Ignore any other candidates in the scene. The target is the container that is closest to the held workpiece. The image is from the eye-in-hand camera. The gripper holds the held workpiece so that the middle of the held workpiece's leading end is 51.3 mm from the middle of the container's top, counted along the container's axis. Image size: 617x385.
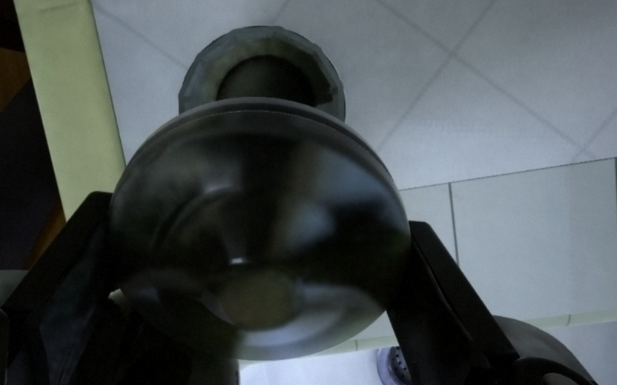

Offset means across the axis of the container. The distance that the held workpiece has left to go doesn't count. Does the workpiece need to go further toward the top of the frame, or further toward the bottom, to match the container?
Further toward the top
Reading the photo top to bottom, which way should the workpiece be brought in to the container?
Toward the top
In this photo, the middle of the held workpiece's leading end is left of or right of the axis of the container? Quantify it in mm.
0.5 mm left
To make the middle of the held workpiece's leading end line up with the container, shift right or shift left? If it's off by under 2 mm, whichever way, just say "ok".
ok
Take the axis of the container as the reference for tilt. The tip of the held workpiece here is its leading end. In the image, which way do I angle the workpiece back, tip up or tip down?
Tip down
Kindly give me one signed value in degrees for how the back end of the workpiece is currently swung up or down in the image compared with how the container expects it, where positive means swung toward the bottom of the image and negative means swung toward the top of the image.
+19.7°
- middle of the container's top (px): (261, 111)
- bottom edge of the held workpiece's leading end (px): (255, 323)
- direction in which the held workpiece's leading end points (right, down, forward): [0.05, -0.47, 0.88]
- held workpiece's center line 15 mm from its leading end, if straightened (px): (253, 249)
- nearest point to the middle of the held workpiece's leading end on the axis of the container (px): (258, 115)
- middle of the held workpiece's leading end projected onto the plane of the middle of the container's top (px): (259, 185)
